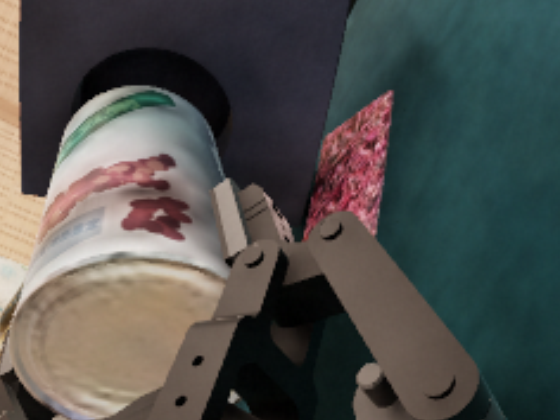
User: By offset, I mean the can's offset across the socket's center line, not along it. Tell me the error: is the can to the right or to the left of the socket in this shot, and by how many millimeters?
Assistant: To the left, 2 millimeters
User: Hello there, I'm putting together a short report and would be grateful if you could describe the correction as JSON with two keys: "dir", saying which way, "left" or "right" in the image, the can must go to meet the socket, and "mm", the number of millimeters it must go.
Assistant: {"dir": "right", "mm": 2}
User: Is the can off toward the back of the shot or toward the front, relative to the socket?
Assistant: Toward the back
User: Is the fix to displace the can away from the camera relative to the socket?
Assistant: No
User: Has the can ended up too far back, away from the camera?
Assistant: Yes
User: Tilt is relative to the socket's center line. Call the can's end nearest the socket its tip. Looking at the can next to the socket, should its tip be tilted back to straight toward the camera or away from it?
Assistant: Its tip should be tilted back toward the camera.
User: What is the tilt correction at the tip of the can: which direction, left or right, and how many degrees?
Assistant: Right, 5.5°
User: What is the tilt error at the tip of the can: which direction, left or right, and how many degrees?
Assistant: Left, 5.5°
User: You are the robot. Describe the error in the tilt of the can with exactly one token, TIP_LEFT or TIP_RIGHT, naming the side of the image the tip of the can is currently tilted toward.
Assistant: TIP_LEFT
